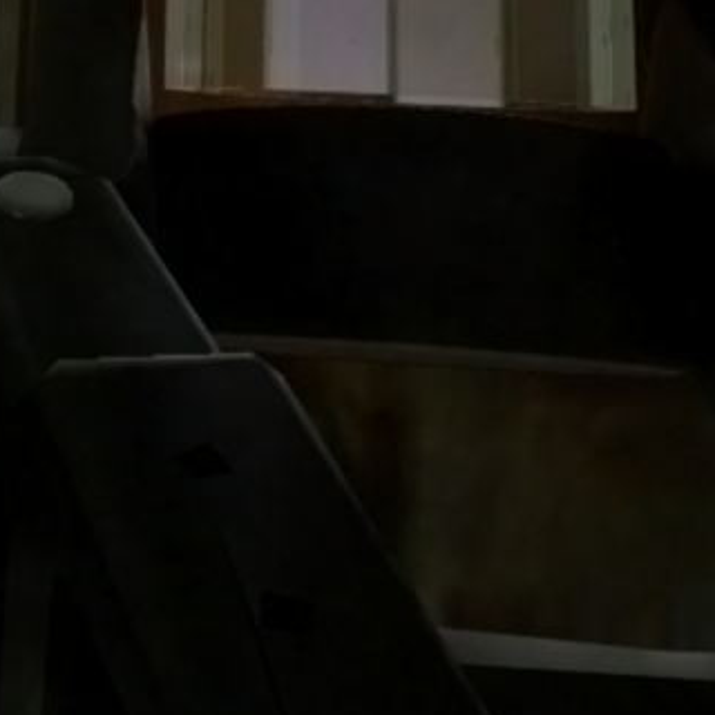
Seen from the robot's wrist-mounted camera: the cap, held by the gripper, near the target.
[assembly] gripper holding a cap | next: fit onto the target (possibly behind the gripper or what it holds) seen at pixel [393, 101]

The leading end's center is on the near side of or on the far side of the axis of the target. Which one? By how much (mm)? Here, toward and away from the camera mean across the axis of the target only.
Unclear from this view: somewhere between 14.0 mm to the near side and 14.0 mm to the far side. I'd look again from closer, or from another side.
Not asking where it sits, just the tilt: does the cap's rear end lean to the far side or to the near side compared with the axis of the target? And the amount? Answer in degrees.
near side, 6°
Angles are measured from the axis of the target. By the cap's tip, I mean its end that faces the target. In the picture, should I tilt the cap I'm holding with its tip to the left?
No
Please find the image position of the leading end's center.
(396, 139)
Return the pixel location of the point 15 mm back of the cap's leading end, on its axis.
(400, 352)
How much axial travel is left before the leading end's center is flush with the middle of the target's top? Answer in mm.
2.6 mm
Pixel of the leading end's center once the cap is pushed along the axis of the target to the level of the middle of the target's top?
(397, 103)
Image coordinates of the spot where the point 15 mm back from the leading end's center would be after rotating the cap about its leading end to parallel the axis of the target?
(395, 351)
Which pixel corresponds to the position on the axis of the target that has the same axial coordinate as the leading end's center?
(392, 138)
